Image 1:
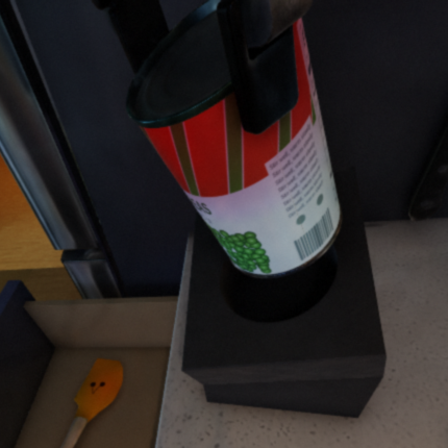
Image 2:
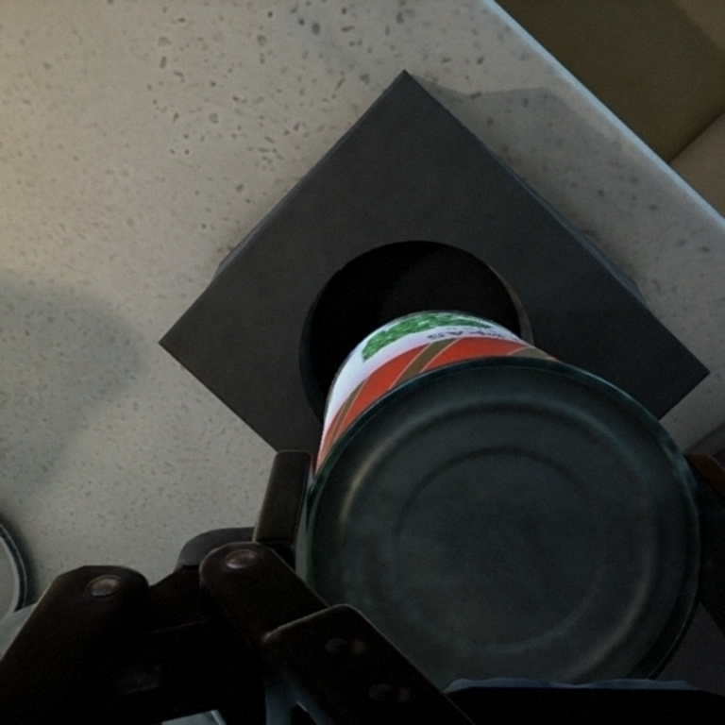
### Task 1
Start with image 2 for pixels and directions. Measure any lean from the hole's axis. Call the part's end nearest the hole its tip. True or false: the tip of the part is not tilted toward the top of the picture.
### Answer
True
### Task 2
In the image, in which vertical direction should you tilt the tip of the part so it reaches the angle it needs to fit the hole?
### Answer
Up
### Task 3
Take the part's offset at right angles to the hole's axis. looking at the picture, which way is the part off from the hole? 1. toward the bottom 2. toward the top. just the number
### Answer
1
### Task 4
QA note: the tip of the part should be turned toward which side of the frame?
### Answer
Right
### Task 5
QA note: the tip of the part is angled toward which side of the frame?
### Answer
Left
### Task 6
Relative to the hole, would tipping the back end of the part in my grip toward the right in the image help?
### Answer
No
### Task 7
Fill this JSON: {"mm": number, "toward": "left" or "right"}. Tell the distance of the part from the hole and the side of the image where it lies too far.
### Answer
{"mm": 8, "toward": "right"}
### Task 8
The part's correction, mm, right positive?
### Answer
-8 mm
